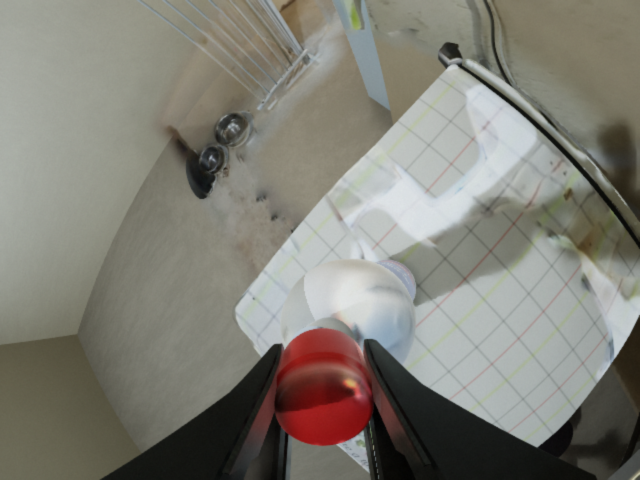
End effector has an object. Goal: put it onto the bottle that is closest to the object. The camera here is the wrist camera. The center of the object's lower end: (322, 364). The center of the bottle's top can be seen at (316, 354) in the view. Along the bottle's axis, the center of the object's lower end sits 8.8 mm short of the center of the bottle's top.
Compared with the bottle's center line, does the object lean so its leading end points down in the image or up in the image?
Up
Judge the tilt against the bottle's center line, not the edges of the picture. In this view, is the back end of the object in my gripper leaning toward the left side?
No
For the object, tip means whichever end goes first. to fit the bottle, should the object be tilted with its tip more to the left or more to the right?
right
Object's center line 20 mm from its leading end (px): (323, 394)
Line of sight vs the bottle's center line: 28 deg
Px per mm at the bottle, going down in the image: 2.4
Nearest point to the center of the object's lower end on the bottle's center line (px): (307, 361)
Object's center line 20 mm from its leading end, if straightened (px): (299, 387)
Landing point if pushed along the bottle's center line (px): (330, 356)
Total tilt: 21 deg
